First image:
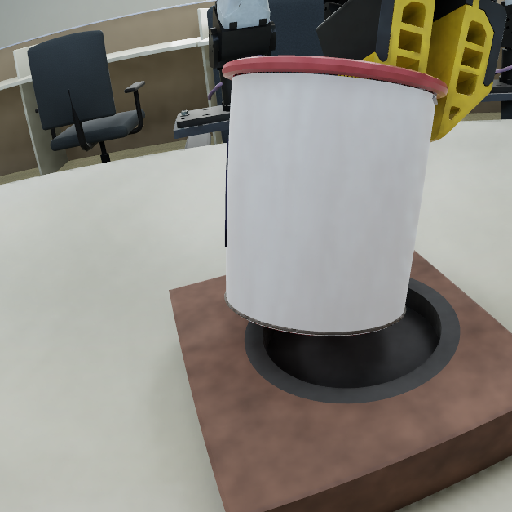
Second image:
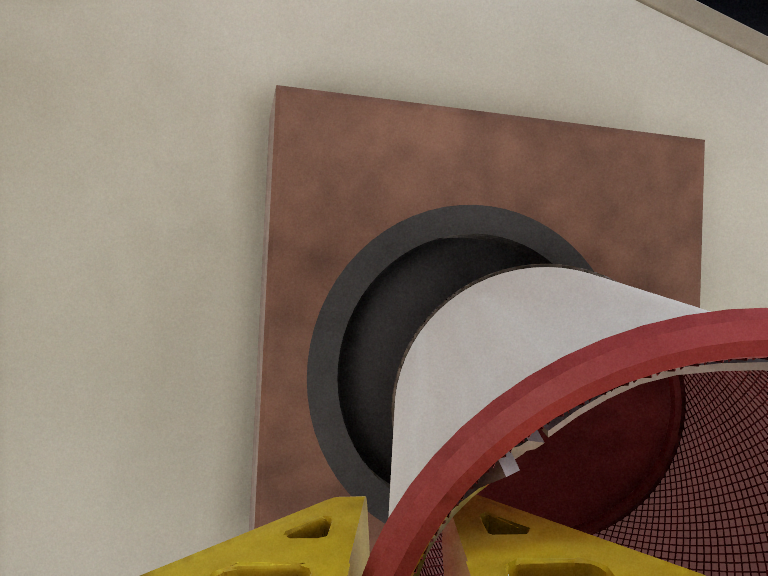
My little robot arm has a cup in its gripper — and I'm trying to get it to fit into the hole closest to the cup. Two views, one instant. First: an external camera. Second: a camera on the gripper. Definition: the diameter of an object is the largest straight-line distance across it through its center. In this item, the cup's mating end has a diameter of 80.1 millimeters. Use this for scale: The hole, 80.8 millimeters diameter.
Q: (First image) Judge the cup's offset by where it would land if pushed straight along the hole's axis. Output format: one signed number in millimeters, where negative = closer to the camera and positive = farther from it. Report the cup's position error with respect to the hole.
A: 3
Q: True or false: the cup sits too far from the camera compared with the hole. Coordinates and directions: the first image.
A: True
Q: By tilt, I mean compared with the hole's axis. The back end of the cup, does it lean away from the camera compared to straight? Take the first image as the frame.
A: Yes
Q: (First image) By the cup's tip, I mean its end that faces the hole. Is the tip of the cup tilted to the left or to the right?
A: The tip is tilted to the left.
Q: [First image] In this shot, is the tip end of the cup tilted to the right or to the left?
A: It's tilted to the left.
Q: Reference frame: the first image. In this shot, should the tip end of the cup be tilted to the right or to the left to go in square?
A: It should be tilted to the right.
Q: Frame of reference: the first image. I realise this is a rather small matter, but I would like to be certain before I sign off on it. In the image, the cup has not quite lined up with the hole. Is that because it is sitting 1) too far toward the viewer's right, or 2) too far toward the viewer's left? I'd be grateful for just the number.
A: 2
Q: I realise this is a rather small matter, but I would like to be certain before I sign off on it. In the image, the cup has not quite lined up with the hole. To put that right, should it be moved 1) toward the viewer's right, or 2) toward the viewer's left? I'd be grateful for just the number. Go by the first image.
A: 1
